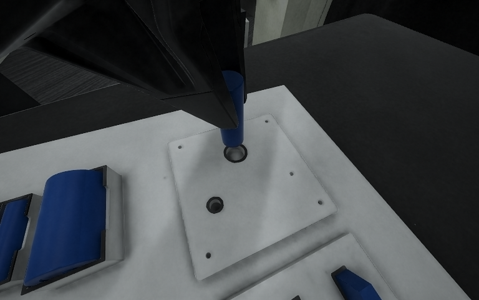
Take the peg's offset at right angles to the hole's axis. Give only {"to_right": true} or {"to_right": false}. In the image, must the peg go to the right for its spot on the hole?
{"to_right": true}
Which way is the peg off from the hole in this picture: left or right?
left
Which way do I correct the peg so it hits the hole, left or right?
right
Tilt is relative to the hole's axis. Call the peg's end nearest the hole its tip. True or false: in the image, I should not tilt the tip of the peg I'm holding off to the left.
False
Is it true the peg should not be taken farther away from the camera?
No
